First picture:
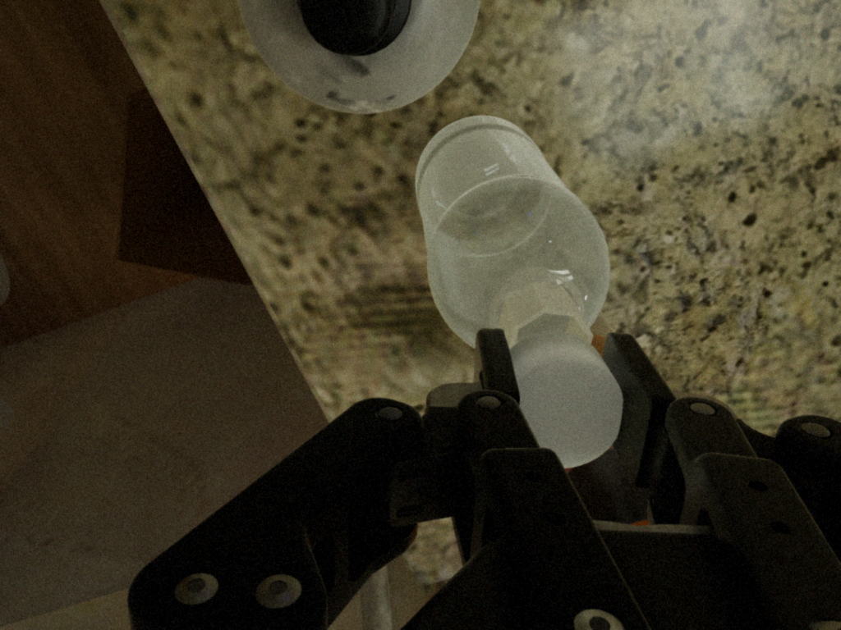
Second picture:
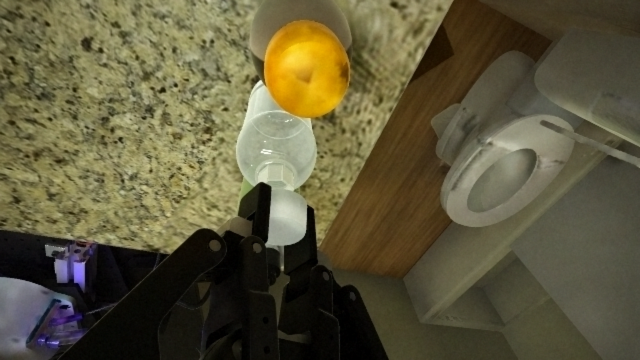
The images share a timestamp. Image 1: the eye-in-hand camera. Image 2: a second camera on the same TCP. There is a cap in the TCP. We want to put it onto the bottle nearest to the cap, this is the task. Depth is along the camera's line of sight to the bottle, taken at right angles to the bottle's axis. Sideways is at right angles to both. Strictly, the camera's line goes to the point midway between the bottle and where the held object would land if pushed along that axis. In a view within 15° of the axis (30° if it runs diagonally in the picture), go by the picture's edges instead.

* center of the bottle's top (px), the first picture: [550, 346]
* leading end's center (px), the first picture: [550, 384]
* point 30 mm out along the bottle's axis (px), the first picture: [579, 414]
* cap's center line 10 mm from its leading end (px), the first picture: [557, 400]
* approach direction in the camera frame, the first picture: [-0.05, -0.48, 0.88]
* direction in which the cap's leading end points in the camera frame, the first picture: [0.02, -0.30, 0.96]
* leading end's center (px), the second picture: [282, 205]
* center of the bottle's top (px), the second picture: [275, 193]
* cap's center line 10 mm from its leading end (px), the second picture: [280, 219]
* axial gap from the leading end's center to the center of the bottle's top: 12.6 mm
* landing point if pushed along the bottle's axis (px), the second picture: [282, 191]
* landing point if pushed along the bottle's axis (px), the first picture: [540, 357]
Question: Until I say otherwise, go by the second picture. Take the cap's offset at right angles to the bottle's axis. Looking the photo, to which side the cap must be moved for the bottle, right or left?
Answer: Left
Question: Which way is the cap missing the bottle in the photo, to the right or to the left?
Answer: It's missing it to the right.
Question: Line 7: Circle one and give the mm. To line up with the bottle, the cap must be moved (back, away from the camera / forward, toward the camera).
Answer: Back, away from the camera, 1.7 mm
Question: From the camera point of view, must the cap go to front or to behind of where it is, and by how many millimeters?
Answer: To behind, 1.7 mm
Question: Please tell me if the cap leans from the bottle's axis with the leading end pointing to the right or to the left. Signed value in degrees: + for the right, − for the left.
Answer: +3
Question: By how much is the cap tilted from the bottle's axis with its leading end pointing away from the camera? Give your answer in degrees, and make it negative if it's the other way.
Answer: -12
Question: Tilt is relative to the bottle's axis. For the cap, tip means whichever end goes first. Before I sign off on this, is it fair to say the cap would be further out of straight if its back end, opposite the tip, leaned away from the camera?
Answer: Yes
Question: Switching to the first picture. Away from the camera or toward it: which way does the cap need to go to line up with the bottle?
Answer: toward
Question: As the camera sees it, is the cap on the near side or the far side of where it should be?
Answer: the far side
